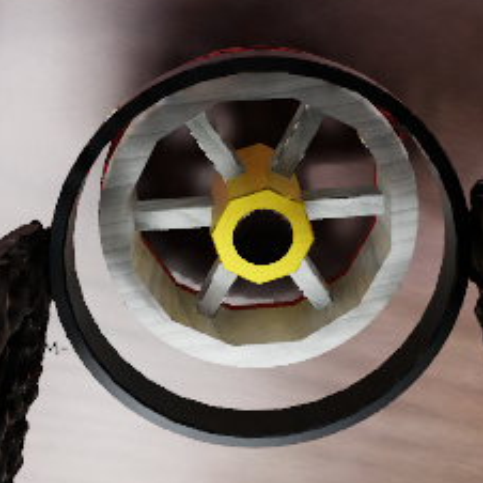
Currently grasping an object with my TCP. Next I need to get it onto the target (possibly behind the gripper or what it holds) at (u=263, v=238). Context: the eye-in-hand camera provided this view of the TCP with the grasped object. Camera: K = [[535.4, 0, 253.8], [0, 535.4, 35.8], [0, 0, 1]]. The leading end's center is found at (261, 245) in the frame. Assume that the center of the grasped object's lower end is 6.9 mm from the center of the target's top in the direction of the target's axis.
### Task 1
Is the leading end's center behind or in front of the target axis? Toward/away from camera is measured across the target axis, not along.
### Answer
In front

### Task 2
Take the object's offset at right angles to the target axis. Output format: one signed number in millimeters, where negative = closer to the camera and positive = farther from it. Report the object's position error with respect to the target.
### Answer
-3

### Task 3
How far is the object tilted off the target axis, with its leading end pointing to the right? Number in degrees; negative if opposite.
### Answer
1

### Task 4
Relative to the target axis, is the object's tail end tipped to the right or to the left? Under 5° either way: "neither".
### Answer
neither

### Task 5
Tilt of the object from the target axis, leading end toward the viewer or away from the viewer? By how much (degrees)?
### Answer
1° away

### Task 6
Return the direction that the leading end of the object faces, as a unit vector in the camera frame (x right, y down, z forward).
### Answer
[-0.04, -0.16, 0.99]

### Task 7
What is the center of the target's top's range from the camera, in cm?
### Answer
11.1 cm

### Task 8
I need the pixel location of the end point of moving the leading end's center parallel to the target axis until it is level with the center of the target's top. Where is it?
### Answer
(259, 226)

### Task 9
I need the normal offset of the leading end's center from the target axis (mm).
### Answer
3
